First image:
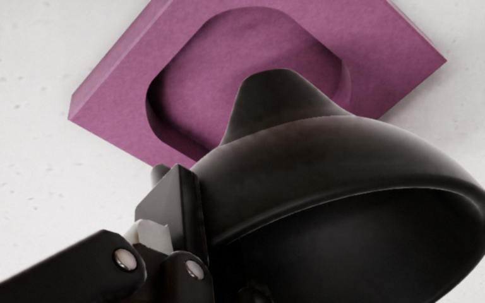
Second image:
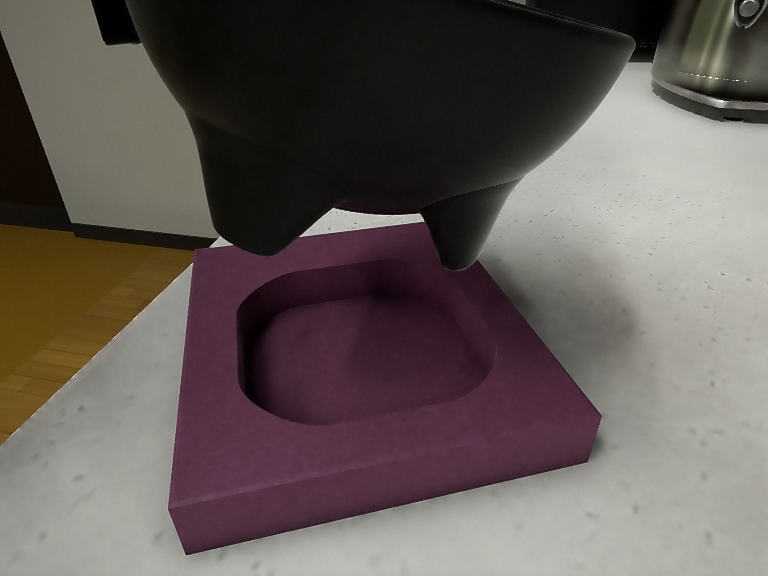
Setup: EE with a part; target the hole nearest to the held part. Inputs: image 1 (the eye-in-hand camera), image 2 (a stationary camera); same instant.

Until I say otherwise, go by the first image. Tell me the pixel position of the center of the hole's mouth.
(249, 102)
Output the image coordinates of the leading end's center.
(264, 154)
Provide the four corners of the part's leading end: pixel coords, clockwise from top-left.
(132, 184), (268, 52), (386, 127), (261, 225)
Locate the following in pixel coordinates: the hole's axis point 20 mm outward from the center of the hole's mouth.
(256, 129)
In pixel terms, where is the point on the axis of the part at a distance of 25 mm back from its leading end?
(284, 205)
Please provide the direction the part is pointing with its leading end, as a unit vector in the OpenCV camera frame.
[-0.27, -0.74, 0.61]
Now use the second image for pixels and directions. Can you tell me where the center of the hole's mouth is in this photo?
(360, 325)
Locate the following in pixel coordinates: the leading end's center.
(340, 203)
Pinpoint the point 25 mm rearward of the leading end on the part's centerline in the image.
(356, 122)
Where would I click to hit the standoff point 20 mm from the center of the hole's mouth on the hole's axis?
(358, 276)
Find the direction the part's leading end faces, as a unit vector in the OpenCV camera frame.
[-0.23, 0.83, 0.51]
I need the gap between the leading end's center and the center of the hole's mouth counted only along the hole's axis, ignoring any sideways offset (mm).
44.2 mm
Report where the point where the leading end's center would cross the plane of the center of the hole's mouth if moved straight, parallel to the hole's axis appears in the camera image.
(347, 320)
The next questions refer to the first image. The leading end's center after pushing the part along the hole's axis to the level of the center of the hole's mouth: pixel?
(249, 92)
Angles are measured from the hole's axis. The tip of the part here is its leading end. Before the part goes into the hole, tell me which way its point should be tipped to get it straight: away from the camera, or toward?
Away
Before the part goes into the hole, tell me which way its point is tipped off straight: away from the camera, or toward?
Toward
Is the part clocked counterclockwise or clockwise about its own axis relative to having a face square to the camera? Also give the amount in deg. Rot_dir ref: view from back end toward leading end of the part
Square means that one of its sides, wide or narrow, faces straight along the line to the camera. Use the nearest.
Counterclockwise, 30.1°
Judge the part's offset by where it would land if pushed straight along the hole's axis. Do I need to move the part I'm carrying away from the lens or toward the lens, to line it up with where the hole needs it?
I need to move it away from the lens.
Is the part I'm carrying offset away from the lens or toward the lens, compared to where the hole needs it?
It's offset toward the lens.
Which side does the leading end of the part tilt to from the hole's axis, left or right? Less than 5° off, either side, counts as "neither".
Left
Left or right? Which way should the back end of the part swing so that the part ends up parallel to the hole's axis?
Left
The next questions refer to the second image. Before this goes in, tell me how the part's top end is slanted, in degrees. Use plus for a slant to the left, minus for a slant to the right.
-13.9°
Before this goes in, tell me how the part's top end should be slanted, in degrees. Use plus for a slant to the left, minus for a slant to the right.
+13.9°
